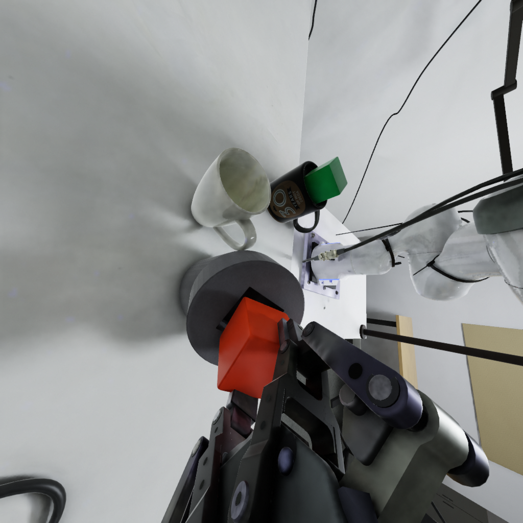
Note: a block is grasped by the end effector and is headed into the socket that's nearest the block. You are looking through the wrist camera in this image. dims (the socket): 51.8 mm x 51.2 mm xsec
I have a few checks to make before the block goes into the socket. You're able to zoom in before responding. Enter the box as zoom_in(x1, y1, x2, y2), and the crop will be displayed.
zoom_in(160, 250, 320, 410)
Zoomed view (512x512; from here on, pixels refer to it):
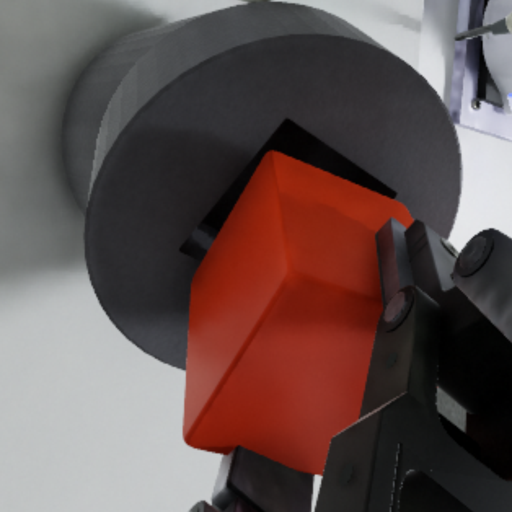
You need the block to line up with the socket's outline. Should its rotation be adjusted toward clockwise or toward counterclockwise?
It should be adjusted toward clockwise.
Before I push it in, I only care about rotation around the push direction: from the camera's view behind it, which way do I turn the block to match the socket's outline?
Clockwise
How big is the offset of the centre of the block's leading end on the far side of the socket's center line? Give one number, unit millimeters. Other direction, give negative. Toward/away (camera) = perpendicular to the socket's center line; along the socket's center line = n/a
2.0
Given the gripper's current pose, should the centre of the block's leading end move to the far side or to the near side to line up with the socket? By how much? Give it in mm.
Near side, 2.0 mm
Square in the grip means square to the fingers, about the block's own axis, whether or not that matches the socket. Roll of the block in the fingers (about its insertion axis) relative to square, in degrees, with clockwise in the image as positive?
-11°
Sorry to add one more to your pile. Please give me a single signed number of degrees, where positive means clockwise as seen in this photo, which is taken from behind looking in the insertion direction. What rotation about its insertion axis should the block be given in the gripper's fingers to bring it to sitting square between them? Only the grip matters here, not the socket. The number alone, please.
11
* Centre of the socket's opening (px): [294, 220]
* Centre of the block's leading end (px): [299, 240]
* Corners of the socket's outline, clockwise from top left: [286, 116], [398, 193], [301, 311], [177, 250]
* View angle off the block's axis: 39 deg
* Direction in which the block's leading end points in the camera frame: [-0.18, -0.31, 0.93]
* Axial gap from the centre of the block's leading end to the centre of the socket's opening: 7.4 mm
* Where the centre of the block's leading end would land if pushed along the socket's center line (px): [293, 226]
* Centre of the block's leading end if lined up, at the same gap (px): [300, 234]
